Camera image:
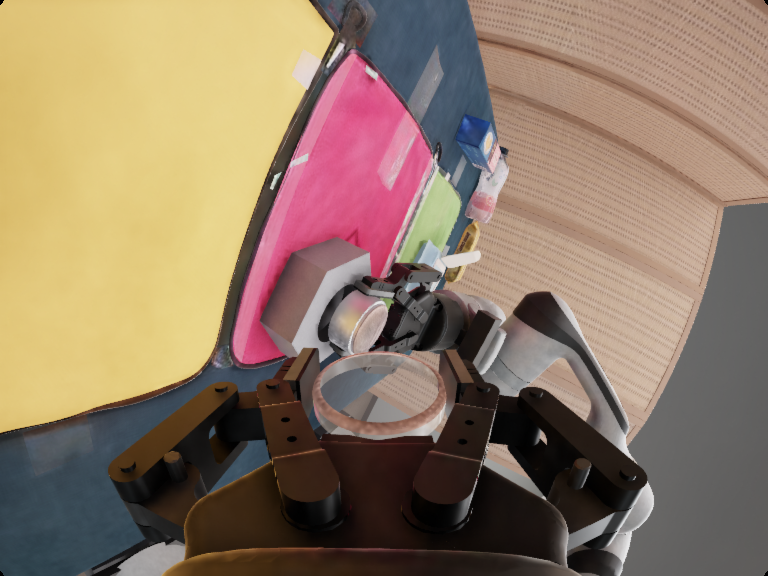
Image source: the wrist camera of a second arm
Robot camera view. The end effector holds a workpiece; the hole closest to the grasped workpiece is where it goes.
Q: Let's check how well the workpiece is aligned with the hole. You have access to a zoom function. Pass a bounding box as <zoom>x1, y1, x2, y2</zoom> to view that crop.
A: <zoom>270, 270, 390, 390</zoom>
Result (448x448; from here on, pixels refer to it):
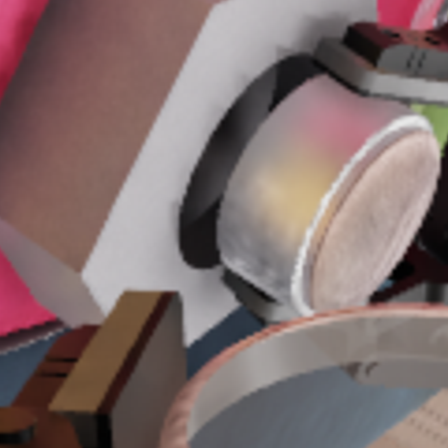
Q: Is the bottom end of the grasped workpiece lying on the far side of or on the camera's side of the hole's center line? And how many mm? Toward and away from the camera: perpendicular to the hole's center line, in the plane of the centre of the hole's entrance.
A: Unclear from this view: probably between 2.0 mm to the camera's side and 9.0 mm to the far side. A closer look or another angle would help.
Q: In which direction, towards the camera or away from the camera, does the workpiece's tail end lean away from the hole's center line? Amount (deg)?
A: 5 degrees towards
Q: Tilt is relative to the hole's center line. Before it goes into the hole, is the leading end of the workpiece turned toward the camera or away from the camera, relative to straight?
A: away
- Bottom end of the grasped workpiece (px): (292, 173)
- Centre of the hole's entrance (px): (255, 163)
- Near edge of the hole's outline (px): (209, 136)
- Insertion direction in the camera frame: [-0.84, -0.44, 0.32]
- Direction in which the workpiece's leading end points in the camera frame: [-0.81, -0.43, 0.39]
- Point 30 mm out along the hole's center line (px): (351, 219)
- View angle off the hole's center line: 67 degrees
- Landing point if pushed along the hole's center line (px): (261, 155)
